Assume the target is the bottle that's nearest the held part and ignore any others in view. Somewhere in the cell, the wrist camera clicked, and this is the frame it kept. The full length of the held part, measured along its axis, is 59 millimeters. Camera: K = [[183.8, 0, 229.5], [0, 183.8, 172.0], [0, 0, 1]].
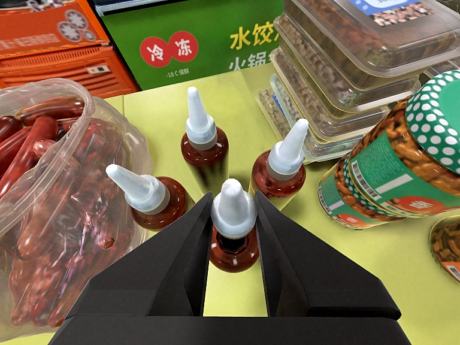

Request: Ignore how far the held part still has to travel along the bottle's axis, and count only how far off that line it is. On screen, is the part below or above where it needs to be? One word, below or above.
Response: above
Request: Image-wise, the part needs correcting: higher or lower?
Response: Lower
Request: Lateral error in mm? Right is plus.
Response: 1.4 mm
